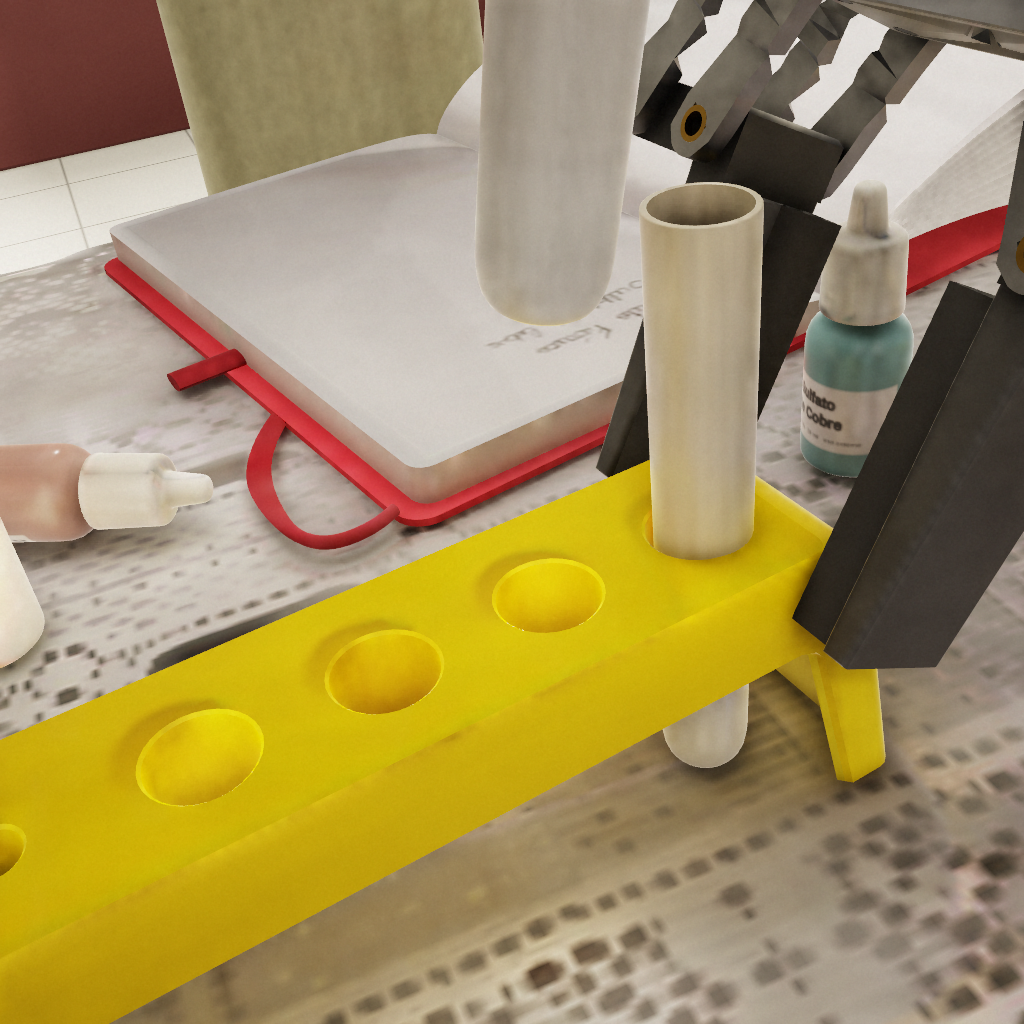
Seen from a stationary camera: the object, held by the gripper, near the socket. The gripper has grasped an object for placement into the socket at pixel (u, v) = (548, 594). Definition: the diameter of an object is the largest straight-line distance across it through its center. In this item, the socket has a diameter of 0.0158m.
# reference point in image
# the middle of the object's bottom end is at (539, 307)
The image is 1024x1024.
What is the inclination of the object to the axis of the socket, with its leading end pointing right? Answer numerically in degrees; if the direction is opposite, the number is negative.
-9.9

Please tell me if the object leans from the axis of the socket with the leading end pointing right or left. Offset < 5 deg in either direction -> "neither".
left

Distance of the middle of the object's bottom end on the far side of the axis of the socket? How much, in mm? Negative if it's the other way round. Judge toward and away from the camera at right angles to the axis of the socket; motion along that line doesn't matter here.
-10.2

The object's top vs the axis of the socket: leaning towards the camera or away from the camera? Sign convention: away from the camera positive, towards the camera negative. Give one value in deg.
0.6
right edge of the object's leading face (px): (596, 310)
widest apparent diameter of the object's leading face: 114 px
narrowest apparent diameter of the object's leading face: 49 px
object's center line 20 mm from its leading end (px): (555, 135)
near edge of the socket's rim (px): (551, 630)
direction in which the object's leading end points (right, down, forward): [-0.07, 0.81, 0.58]
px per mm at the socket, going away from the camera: 4.3
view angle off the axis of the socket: 49.8 deg

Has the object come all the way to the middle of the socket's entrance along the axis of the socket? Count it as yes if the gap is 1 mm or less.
no
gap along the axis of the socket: 51.9 mm
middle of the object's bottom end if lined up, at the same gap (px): (512, 272)
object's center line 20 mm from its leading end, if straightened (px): (522, 136)
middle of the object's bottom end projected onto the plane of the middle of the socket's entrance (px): (572, 638)
